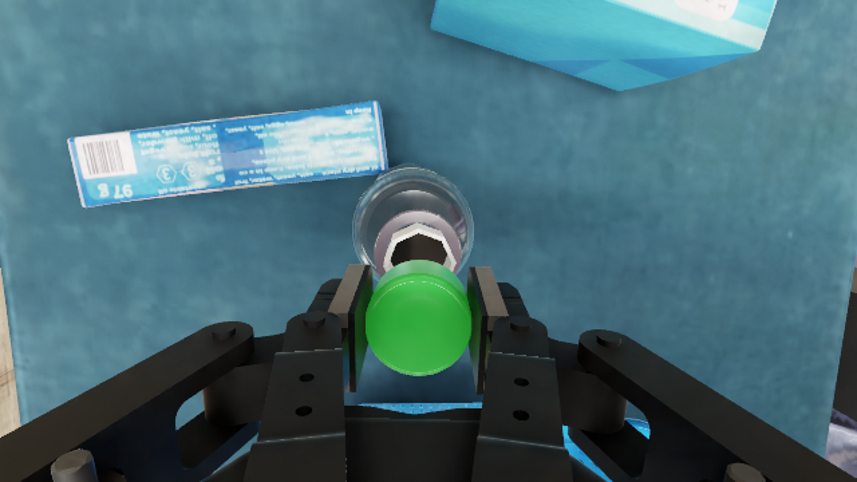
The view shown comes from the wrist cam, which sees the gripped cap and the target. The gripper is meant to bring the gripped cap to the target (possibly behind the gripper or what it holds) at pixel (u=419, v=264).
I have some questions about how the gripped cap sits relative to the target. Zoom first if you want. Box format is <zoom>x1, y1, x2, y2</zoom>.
<zoom>290, 170, 530, 410</zoom>
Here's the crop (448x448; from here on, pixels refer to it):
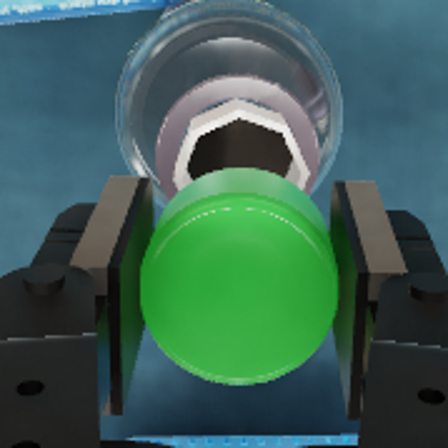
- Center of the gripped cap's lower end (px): [241, 255]
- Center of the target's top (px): [241, 176]
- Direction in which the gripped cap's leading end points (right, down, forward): [0.01, -0.18, 0.98]
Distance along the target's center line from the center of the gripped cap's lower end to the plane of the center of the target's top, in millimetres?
Unclear when looking along the axis: probably 3 to 22 mm. A side view would help.
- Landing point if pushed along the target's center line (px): [237, 228]
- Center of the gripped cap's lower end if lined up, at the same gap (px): [246, 198]
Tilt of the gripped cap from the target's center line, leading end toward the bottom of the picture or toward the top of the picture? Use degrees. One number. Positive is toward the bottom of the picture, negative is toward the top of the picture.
-1
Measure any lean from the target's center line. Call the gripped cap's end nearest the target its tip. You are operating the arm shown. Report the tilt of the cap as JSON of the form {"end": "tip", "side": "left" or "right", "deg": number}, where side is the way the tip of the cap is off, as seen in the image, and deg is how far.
{"end": "tip", "side": "right", "deg": 4}
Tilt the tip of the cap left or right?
Left
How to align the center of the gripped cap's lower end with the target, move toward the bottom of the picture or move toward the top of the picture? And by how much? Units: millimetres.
Up, 10 mm
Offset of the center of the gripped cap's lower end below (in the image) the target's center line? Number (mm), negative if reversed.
10
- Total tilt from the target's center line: 4°
